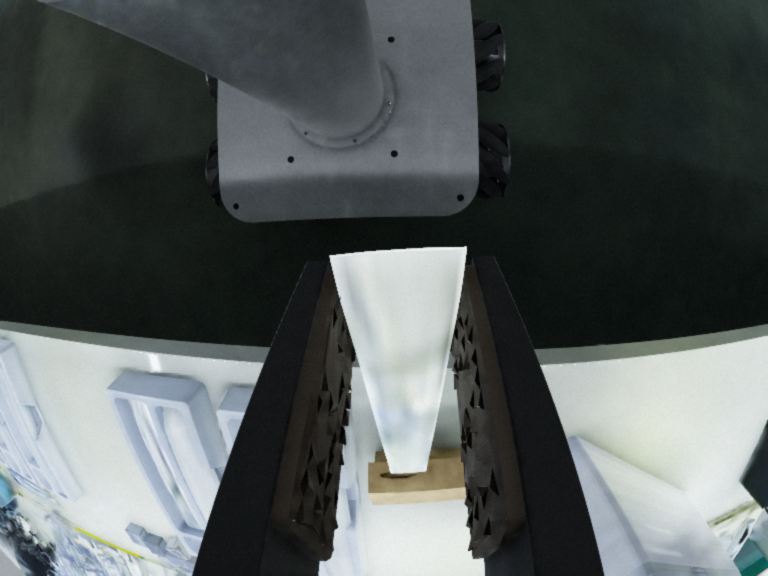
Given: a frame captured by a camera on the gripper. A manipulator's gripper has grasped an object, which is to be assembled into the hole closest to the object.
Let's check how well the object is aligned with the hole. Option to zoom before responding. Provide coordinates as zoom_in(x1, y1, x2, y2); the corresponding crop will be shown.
zoom_in(360, 390, 460, 490)
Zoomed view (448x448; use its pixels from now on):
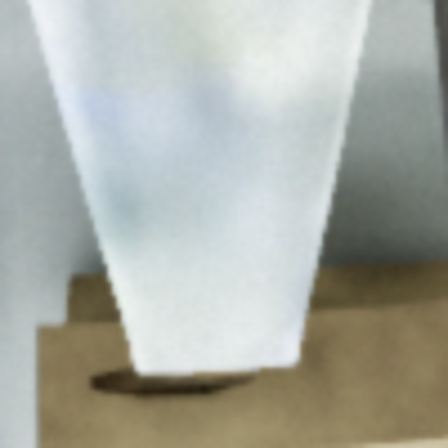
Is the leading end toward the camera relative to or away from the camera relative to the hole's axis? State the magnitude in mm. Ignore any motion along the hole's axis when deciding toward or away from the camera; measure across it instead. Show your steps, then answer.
Leading end at [216, 367], hole at [172, 379]
Gap along the axis ≈ 6.2 mm
Pushed straight in, it lands at [216, 380]
Its miss has a component of 2.5 px toward the camera
Scale that way ≈ 6.75 px/mm
Offset = 2.5 / 6.75 = 0.4 mm
Answer: 0.4 mm toward
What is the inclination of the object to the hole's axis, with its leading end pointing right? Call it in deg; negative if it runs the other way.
1
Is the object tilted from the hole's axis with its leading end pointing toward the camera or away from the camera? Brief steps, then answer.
Leading end at [216, 367]
50 mm back along its center line: [212, 287]
If it were straight, that would be at [216, 233]
The difference has a component of 52.7 px toward the camera
At about 8.61 px/mm, that's 52.7 / 8.61 = 6.1 mm
Its tail end leans asin(6.1 / 50) = 7° that way, so its leading end points away from the camera
Answer: away
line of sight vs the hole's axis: 17 degrees
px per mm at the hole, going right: 7.4
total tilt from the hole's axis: 7 degrees
